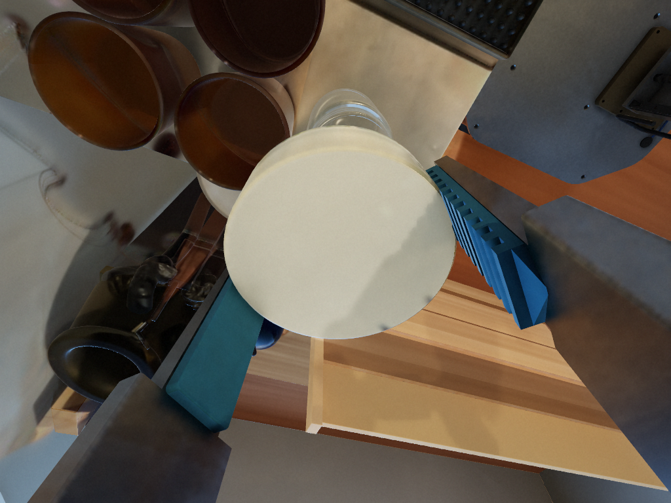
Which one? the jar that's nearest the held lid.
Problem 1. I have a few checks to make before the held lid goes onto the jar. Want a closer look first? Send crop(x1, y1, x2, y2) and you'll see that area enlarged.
crop(140, 0, 470, 330)
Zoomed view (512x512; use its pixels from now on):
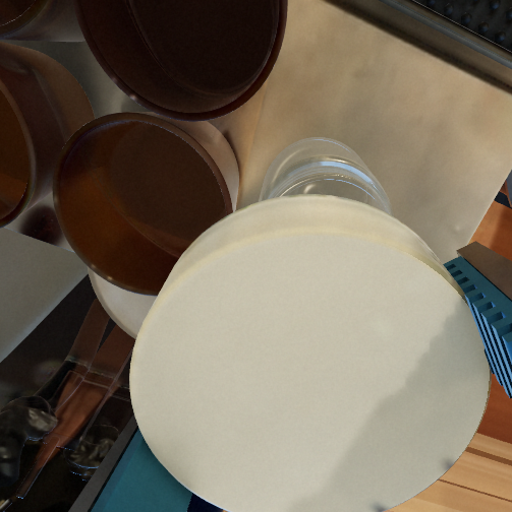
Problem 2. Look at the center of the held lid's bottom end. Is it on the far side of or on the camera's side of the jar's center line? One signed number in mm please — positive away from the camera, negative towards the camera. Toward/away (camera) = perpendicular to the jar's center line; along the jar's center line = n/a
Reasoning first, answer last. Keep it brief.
Leading end at (307, 350), jar at (326, 247)
Gap along the axis ≈ 106.8 mm
Pushed straight on, it lands at (300, 217)
Its miss has a component of 33.9 px towards the camera
Scale that way ≈ 2.54 px/mm
Offset = 33.9 / 2.54 = 13.3 mm
Final answer: -13.3
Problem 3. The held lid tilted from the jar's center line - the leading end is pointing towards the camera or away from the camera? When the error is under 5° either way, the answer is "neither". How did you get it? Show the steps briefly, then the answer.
If it were straight, the held lid would be seen about 29° from end-on
It's seen about 29° from end-on
Its back end leans 29 - 29 = 0°
Final answer: neither
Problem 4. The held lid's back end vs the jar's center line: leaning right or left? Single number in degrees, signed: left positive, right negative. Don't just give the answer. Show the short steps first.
Leading end at (307, 350)
20 mm back along its center line: (311, 407)
If it were straight, that would be at (311, 406)
The difference has a component of 0.7 px right
At about 5.82 px/mm, that's 0.7 / 5.82 = 0.1 mm
Its back end leans asin(0.1 / 20) = 0° that way
Final answer: 0
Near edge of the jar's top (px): (317, 174)
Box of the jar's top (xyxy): [258, 174, 395, 311]
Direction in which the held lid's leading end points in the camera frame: [-0.03, -0.56, 0.83]
